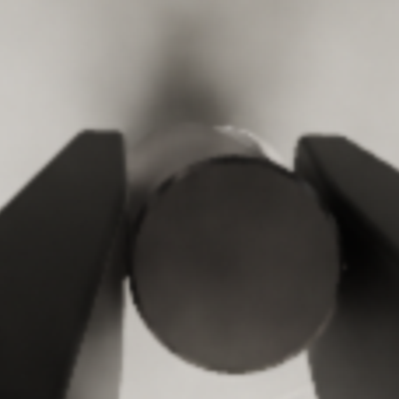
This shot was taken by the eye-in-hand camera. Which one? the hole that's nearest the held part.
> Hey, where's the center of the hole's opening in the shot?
(220, 199)

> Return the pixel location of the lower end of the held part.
(186, 192)

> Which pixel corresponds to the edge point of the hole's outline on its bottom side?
(220, 272)

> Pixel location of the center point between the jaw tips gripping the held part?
(190, 186)

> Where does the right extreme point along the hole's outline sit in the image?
(292, 199)

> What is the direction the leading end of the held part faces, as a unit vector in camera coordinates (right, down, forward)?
[0.02, 0.04, 1.00]

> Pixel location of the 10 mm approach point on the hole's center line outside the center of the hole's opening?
(231, 211)

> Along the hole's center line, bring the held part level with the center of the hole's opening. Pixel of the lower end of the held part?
(184, 189)

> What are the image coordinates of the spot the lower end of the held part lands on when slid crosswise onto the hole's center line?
(223, 202)

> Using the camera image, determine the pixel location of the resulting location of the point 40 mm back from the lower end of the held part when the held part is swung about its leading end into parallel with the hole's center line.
(230, 254)

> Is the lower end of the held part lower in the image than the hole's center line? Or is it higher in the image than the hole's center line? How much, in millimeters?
higher, 1.2 mm

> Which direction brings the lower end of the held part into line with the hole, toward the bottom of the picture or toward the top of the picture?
down

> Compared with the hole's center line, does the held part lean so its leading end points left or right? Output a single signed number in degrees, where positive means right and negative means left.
1

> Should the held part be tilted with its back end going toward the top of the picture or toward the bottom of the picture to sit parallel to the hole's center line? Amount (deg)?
down, 1°

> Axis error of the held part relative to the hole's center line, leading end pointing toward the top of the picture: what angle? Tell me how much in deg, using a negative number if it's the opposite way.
-1
